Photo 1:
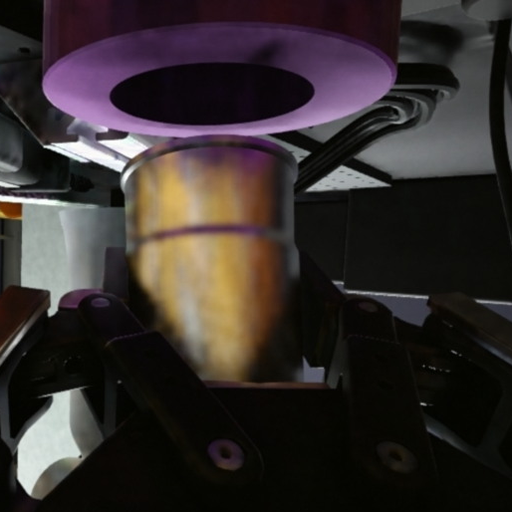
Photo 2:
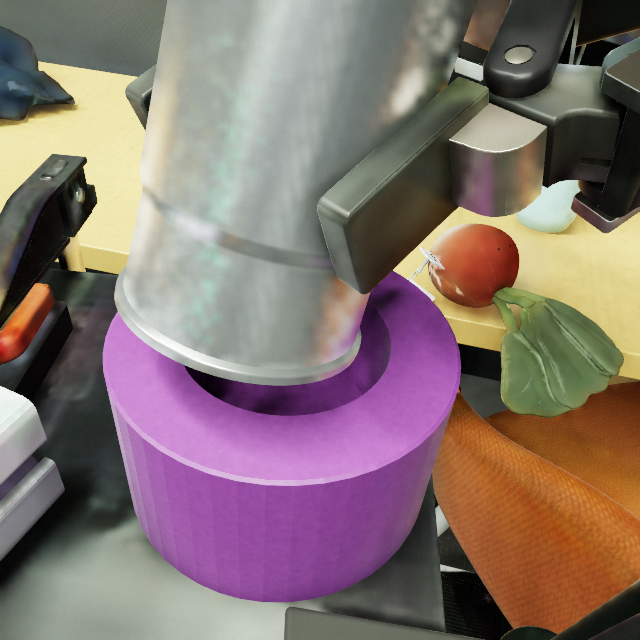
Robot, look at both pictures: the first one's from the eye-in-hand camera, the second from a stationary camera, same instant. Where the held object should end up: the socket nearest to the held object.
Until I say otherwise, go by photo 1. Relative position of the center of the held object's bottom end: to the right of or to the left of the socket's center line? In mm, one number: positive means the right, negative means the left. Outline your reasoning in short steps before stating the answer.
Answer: Leading end at (206, 178), socket at (208, 100)
Gap along the axis ≈ 20.3 mm
Pushed straight in, it lands at (209, 116)
Its miss has a component of 1.6 px to the right
Scale that way ≈ 3.24 px/mm
Offset = 1.6 / 3.24 = 0.5 mm
Answer: 0.5
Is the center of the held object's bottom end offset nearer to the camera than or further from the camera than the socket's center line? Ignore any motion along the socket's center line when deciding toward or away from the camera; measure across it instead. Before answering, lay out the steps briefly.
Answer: Photo 1: leading end at (206, 178), socket at (208, 100)
Photo 2: leading end at (242, 310), socket at (286, 335)
Let g be the gap along the axis, d the offset away from photo 1's camera, and s the offset to the right in photo 1
s ≈ 0.5 mm
In photo 1 it looks 24.6 mm out along the axis: 0.96 g + 0.29 d = 24.6
In photo 2 it looks 5.4 mm out along the axis: 0.75 g - 0.53 d - 0.4 s = 5.4
Solving: g = 20.2 mm, d = 18.0 mm
Answer: Further
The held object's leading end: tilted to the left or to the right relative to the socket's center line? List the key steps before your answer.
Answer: Leading end at (206, 178)
50 mm back along its center line: (209, 327)
If it were straight, that would be at (199, 326)
The difference has a component of 9.4 px to the right
At about 3.1 px/mm, that's 9.4 / 3.1 = 3.0 mm
Its rear end leans asin(3.0 / 50) = 3° that way, so its leading end points to the left
Answer: Left
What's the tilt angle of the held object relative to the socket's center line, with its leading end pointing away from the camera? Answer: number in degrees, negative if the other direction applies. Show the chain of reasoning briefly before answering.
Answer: If it were straight, the held object would be seen about 82° from end-on
It's seen about 65° from end-on
Its rear end leans 82 - 65 = 17° nearer to the camera, so its leading end points further from the camera
Answer: 17
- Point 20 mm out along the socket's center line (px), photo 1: (205, 168)
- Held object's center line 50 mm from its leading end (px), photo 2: (299, 95)
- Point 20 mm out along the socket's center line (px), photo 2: (288, 276)
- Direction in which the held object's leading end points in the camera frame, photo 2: [-0.28, 0.84, 0.46]
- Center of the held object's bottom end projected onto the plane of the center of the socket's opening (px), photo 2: (243, 371)
